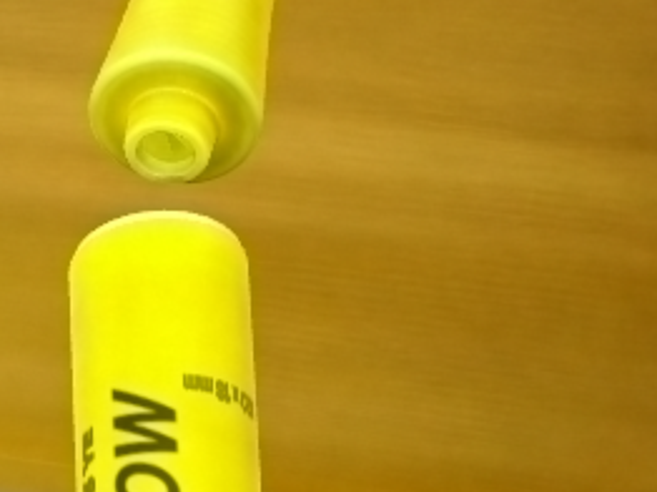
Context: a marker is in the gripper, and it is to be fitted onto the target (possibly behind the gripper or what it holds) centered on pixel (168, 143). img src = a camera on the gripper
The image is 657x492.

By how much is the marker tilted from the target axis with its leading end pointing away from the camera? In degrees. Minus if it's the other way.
-8

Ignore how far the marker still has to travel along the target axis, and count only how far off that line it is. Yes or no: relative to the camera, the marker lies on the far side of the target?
Yes

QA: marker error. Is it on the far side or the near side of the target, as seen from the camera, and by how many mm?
Far side, 4 mm

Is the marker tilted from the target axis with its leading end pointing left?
Yes

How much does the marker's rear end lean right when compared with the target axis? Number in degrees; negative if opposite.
14

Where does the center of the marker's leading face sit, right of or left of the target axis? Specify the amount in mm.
2 mm right

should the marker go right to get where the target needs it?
no
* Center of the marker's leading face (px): [157, 257]
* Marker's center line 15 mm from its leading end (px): [163, 383]
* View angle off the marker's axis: 56°
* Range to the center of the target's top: 21.1 cm
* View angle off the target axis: 43°
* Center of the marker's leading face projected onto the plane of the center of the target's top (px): [177, 170]
